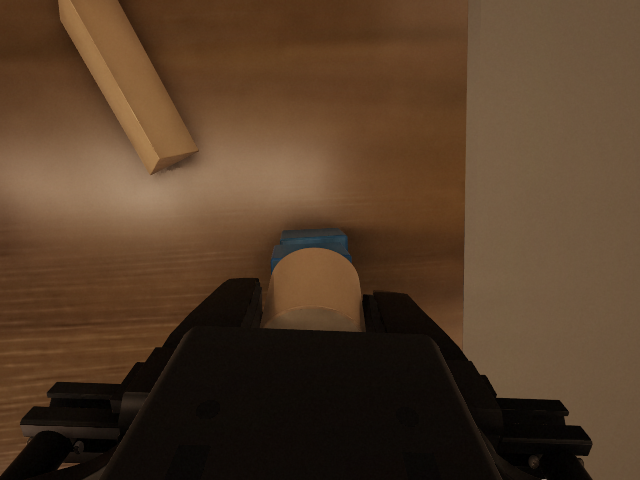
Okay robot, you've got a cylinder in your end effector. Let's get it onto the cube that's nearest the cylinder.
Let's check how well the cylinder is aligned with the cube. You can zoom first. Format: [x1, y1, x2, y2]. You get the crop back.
[200, 130, 430, 360]
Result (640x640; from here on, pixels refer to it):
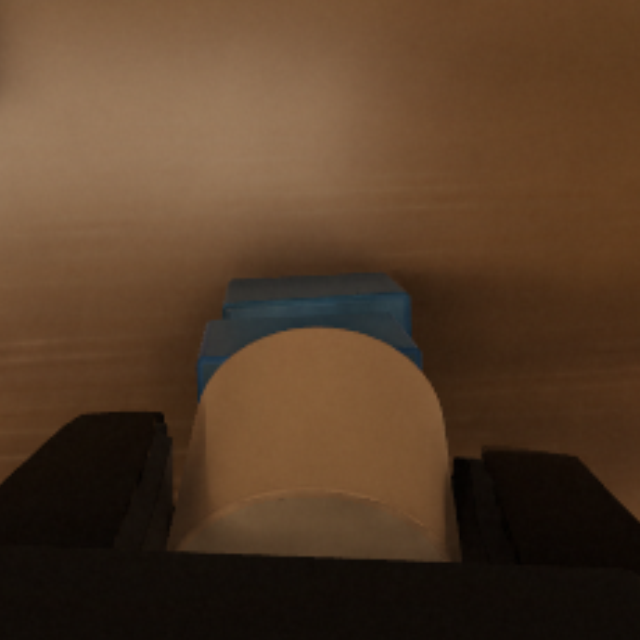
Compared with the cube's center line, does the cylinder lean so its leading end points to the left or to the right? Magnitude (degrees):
right, 9 deg
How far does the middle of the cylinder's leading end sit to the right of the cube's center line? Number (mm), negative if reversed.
+1.6
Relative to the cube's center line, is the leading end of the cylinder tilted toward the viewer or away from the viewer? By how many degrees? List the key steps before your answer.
Leading end at (319, 432)
20 mm back along its center line: (315, 548)
If it were straight, that would be at (333, 488)
The difference has a component of 58.9 px away from the viewer
At about 9.5 px/mm, that's 58.9 / 9.5 = 6.2 mm
Its tail end leans asin(6.2 / 20) = 18° that way, so its leading end points toward the viewer
Final answer: toward, 18 deg
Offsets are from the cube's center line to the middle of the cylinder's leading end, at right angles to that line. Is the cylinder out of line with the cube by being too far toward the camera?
Yes
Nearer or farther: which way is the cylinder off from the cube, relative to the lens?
Nearer
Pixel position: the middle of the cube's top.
(312, 459)
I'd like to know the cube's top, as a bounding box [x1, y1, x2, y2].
[192, 346, 426, 570]
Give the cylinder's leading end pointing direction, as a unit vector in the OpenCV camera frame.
[0.01, -0.48, 0.88]
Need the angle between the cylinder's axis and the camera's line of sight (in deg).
36 deg
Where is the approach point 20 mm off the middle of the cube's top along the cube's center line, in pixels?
(323, 515)
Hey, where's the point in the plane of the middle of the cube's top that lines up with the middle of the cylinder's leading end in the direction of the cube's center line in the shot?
(315, 413)
